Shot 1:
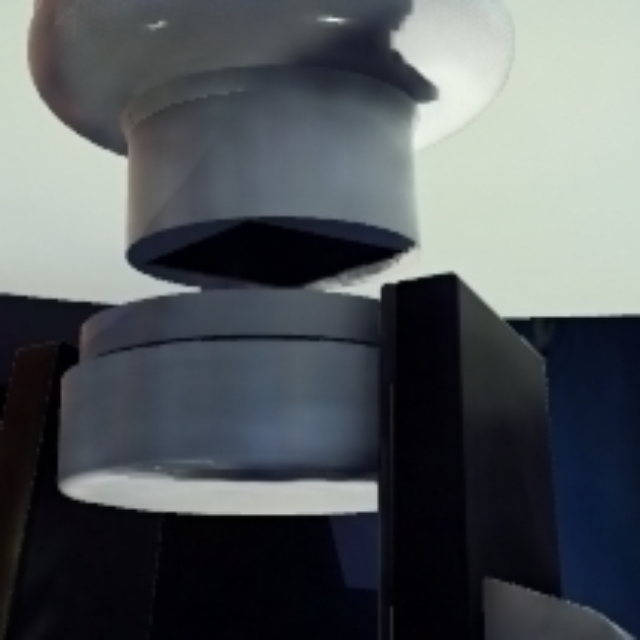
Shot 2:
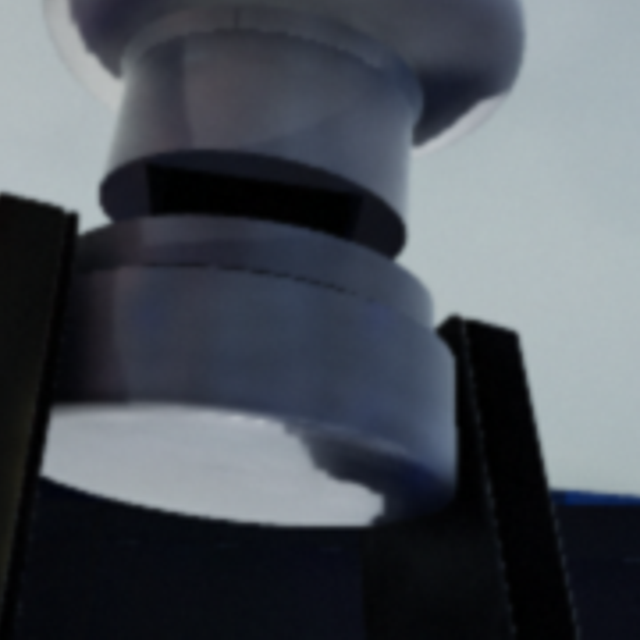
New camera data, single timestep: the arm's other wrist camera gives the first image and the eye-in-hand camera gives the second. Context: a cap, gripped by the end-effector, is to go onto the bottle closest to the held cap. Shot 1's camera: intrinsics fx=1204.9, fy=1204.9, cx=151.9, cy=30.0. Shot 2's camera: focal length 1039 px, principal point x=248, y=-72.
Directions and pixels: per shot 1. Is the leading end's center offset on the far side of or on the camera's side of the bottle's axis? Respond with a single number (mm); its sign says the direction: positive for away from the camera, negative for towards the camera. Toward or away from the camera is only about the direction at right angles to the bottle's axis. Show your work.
Shot 1: leading end at x=255, y=334, bottle at x=272, y=258
Shot 2: leading end at x=241, y=296, bottle at x=250, y=222
Let g be the gap along the axis, d the offset away from shot 1's camera, and s the offset to the right in shot 1
s ≈ -2.0 mm
In shot 1 it looks 7.8 mm out along the axis: 0.97 g + 0.25 d = 7.8
In shot 2 it looks 0.2 mm across the axis (right is positive): -0.79 d + 0.61 s = 0.2
Solving: g = 8.5 mm, d = -1.8 mm
=> -1.8
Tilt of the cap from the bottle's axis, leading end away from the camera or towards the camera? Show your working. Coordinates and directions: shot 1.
If it were straight, the cap would be seen about 79° from end-on
It's seen about 77° from end-on
Its tail end leans 79 - 77 = 2° towards the camera, so its leading end points away from the camera
=> away
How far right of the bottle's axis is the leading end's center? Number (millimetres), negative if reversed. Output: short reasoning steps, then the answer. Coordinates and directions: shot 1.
Leading end at x=255, y=334, bottle at x=272, y=258
Gap along the axis ≈ 8.5 mm
Pushed straight on, it lands at x=253, y=254
Its miss has a component of 18.4 px left
Scale that way ≈ 9.33 px/mm
Offset = 18.4 / 9.33 = 2.0 mm
=> -2.0
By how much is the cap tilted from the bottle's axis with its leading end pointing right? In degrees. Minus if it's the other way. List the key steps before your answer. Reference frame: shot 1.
Leading end at x=255, y=334
10 mm back along its center line: x=258, y=435
If it were straight, that would be at x=257, y=435
The difference has a component of 0.8 px right
At about 10.0 px/mm, that's 0.8 / 10.0 = 0.1 mm
Its tail end leans asin(0.1 / 10) = 1° that way, so its leading end points left
=> -1
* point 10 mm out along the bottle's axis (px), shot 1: x=274, y=352
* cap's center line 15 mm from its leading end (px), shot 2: x=222, y=468
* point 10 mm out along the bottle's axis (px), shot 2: x=236, y=321
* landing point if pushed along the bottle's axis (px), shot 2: x=254, y=212
